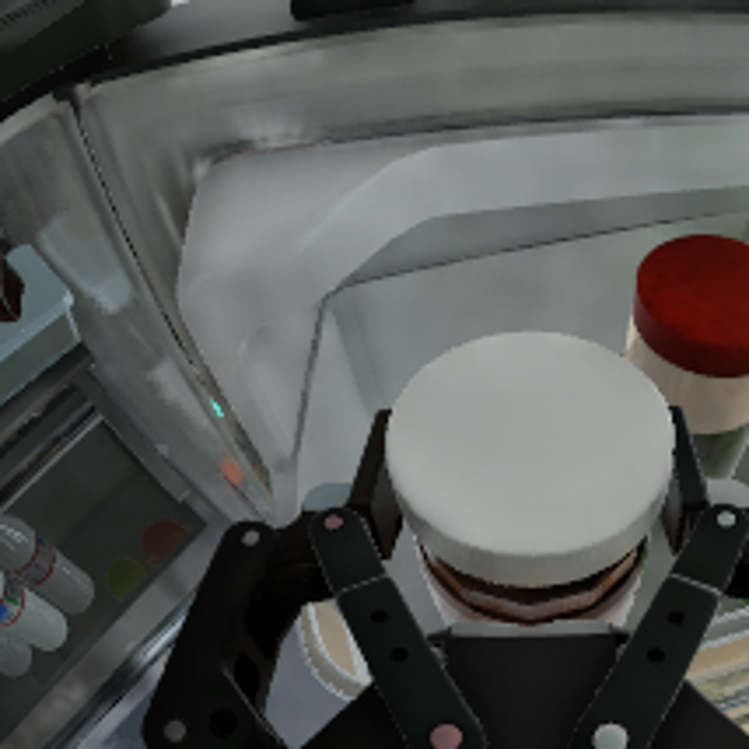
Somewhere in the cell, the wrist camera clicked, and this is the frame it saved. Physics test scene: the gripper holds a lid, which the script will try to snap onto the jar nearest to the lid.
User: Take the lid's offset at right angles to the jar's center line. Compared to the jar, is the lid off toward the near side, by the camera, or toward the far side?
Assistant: Toward the far side, 3 mm.

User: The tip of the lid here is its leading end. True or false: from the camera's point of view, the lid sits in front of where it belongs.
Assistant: False

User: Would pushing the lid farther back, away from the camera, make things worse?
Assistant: Yes

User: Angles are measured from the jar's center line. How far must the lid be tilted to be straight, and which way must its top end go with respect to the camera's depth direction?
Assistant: 4.4 degrees, top end toward the camera

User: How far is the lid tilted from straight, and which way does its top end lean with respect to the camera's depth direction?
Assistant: 4.4 degrees, top end away from the camera
